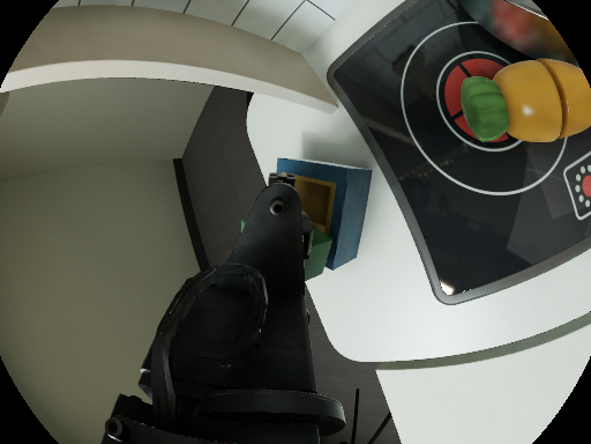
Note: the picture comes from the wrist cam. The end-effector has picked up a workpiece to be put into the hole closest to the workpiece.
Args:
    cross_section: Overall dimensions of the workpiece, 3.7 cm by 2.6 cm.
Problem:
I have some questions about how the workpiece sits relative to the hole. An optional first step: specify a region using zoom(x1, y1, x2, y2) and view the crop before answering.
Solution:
zoom(210, 140, 420, 350)
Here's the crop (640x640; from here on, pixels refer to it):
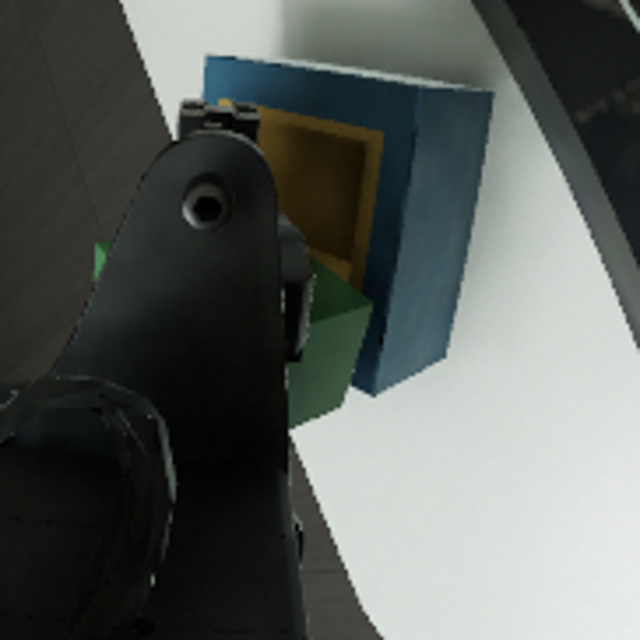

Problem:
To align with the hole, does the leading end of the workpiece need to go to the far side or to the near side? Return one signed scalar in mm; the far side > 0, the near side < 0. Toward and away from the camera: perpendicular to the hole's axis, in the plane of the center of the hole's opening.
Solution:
2.8

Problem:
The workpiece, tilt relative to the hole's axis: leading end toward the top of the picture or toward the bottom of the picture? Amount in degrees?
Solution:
0°

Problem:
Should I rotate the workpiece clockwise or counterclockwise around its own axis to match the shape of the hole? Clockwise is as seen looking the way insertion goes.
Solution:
Counterclockwise

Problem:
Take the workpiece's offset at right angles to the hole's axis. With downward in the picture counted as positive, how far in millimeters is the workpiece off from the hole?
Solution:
+24.9 mm

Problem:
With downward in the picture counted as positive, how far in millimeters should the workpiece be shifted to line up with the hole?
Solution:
-24.9 mm

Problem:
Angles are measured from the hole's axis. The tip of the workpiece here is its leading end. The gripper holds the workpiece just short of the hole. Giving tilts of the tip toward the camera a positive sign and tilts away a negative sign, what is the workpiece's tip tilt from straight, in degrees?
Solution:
+8°

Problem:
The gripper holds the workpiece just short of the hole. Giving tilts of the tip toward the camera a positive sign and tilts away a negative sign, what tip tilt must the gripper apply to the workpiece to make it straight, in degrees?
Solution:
-8°

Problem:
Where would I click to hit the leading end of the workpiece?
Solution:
(297, 308)

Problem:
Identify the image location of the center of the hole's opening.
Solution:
(285, 191)

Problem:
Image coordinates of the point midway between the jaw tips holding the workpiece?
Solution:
(206, 305)

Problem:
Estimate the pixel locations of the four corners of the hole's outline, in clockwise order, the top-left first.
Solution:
(228, 111), (367, 142), (348, 282), (218, 230)

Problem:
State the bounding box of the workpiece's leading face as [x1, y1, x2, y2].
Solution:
[237, 213, 374, 407]

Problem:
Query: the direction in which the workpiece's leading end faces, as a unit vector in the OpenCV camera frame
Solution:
[0.79, -0.17, 0.59]

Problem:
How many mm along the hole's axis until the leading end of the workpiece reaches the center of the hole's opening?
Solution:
7.0 mm

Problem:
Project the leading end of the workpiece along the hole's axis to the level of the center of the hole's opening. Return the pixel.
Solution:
(319, 301)
